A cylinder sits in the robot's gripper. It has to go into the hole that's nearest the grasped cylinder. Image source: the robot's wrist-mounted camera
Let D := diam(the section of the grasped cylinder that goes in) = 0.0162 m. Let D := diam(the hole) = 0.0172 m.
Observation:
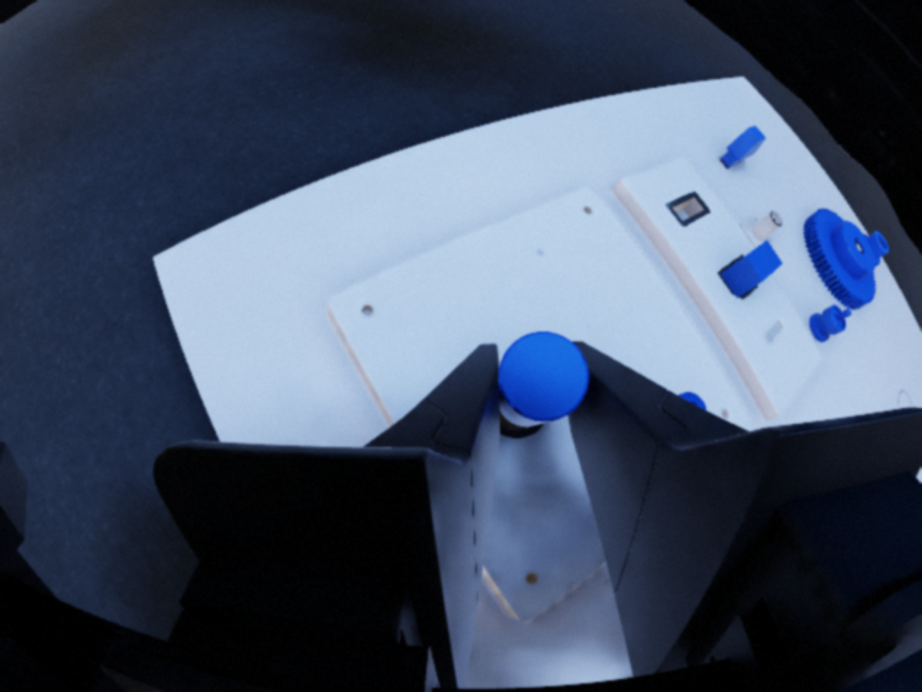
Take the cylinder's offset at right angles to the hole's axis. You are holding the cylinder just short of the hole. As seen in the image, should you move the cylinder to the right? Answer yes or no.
No

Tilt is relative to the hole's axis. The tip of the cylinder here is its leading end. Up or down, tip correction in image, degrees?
Down 9°

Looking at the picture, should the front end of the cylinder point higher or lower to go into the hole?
lower

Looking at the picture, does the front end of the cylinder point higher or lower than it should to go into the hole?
higher

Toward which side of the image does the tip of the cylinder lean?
Right
